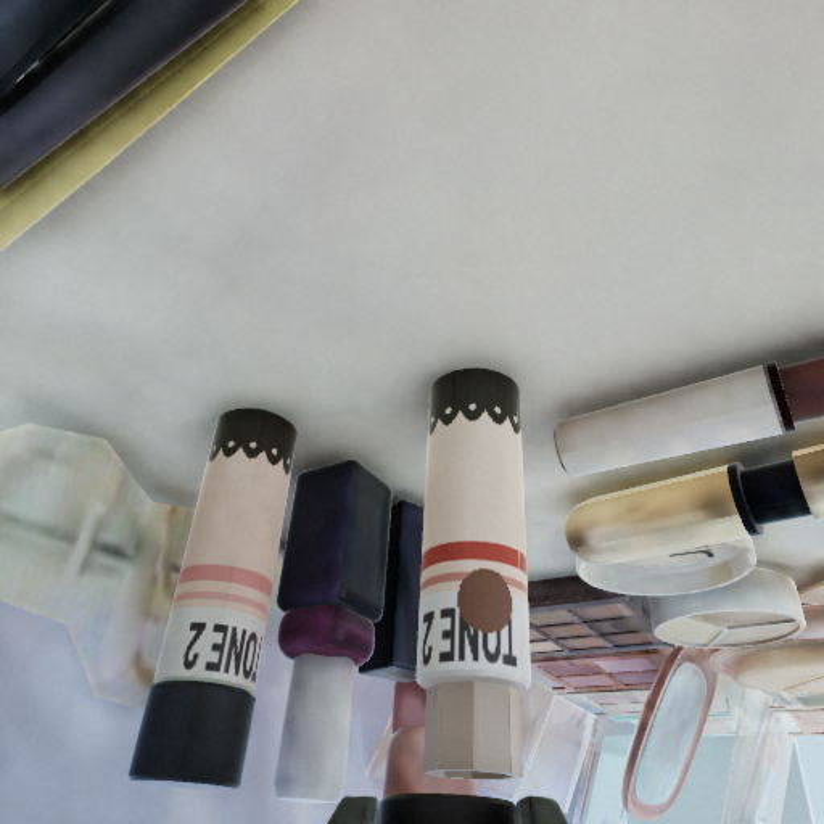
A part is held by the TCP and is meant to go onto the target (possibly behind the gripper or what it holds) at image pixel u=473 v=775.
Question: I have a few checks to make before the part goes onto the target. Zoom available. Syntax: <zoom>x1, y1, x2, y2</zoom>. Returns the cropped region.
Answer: <zoom>300, 584, 540, 824</zoom>
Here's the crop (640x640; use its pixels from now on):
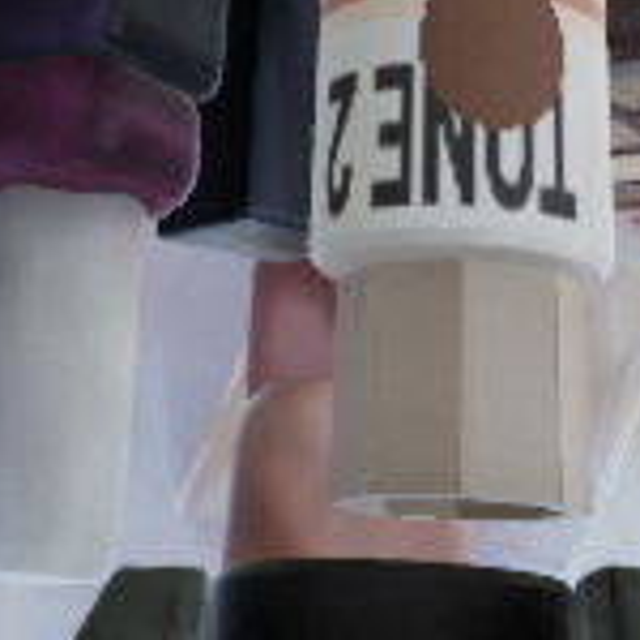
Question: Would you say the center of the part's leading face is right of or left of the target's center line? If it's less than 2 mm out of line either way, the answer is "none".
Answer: left
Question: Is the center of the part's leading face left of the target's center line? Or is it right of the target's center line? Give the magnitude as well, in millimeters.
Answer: left, 3.5 mm
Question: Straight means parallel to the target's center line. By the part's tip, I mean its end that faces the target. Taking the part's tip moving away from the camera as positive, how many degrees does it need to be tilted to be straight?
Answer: -2°
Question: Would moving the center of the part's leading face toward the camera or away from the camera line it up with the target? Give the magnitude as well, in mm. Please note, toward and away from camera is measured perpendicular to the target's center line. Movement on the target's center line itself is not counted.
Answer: Can't tell exactly from this view: probably between 4.0 mm away and 15.0 mm away. I'd look again from closer, or from another side.
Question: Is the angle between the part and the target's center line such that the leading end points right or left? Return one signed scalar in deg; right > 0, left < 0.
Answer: -1
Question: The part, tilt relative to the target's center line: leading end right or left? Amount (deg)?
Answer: left, 1°
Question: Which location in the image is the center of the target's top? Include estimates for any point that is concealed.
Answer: [460, 510]
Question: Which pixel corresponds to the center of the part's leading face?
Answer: [395, 578]
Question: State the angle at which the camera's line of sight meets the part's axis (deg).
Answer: 85°
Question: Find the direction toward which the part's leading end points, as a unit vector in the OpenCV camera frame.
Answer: [0.04, -0.82, 0.57]
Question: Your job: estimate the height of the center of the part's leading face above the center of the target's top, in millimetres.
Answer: 4.0 mm
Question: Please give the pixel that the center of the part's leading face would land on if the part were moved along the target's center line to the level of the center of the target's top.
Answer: [397, 493]
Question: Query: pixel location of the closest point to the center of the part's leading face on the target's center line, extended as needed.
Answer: [460, 590]
